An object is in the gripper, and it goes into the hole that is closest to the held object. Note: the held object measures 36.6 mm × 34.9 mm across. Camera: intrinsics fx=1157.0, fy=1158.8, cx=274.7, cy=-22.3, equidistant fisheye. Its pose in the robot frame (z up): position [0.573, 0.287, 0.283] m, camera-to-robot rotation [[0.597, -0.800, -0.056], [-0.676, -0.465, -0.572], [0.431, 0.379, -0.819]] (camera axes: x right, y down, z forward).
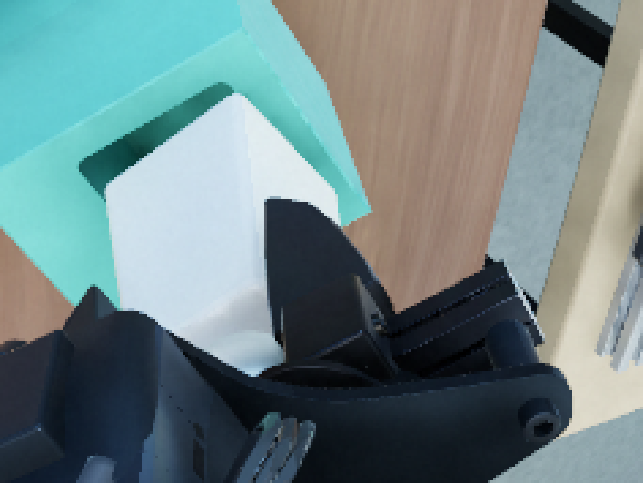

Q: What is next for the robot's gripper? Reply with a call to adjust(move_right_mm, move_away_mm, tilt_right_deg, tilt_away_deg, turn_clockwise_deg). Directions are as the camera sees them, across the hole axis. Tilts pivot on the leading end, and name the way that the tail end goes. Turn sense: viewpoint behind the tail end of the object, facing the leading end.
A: adjust(-5.6, 0.6, 2, 1, 8)

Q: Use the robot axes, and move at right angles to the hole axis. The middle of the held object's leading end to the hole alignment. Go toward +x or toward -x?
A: -x

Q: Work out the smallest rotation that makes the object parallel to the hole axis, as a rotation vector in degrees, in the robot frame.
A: [2, 1, 0]

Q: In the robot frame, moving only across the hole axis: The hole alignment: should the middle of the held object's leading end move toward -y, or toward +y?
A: +y

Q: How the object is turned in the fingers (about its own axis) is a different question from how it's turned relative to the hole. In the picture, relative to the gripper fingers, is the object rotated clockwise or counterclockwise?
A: It's rotated counterclockwise.

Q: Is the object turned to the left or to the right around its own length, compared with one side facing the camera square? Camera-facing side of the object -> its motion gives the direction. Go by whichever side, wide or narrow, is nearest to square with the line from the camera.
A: left

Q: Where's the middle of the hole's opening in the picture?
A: (193, 180)

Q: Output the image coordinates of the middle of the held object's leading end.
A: (221, 190)

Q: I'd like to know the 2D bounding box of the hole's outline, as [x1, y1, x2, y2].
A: [73, 77, 308, 272]

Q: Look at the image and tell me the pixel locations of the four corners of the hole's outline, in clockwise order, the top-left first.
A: (73, 164), (224, 77), (308, 194), (165, 272)

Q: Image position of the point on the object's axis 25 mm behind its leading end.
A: (229, 263)

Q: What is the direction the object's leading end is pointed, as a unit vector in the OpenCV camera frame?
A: [-0.10, -0.41, 0.91]

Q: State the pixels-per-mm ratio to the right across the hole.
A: 4.6

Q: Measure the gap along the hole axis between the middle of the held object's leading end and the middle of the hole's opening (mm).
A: 6.2

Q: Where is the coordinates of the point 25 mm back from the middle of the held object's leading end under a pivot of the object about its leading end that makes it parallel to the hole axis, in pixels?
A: (234, 264)

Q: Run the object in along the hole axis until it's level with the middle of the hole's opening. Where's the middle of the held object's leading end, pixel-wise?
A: (218, 173)

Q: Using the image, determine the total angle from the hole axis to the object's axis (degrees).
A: 2
